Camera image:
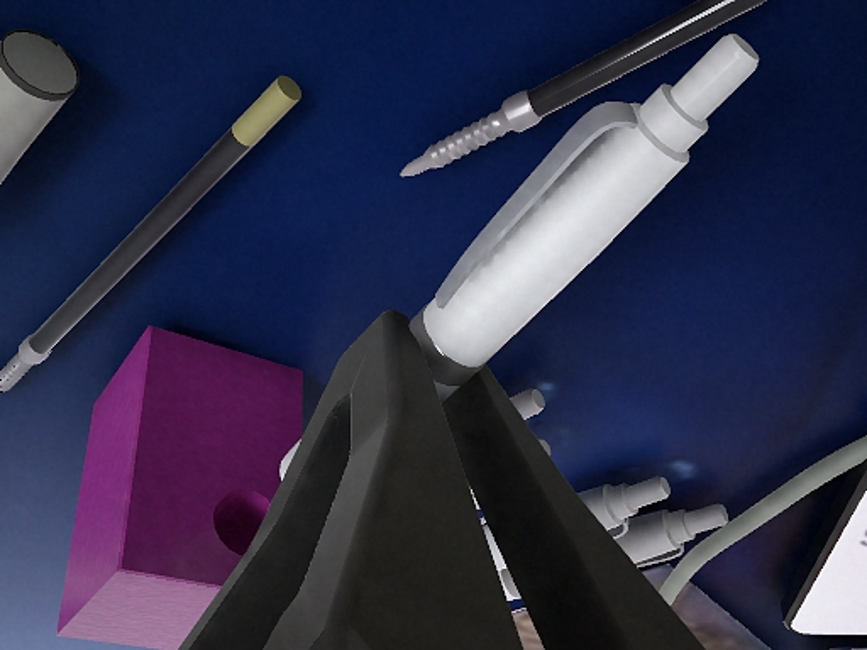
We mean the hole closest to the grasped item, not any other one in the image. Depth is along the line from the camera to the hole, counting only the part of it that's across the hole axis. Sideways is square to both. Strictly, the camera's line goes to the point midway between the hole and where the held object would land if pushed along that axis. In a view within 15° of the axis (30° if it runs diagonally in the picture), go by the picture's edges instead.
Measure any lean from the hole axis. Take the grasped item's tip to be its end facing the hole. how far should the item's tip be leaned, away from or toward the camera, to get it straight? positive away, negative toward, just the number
+5°
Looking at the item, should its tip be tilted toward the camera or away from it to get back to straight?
away
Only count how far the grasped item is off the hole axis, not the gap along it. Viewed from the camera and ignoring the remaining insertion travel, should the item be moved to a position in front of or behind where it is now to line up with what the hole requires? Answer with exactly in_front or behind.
in_front
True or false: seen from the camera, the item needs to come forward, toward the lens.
True
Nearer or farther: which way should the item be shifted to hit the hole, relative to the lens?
Nearer
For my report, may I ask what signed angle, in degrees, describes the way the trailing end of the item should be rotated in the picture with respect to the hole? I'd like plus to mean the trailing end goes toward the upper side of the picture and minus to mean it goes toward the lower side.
-2°
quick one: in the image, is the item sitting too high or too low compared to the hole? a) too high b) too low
b
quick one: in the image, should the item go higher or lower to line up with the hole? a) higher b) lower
a
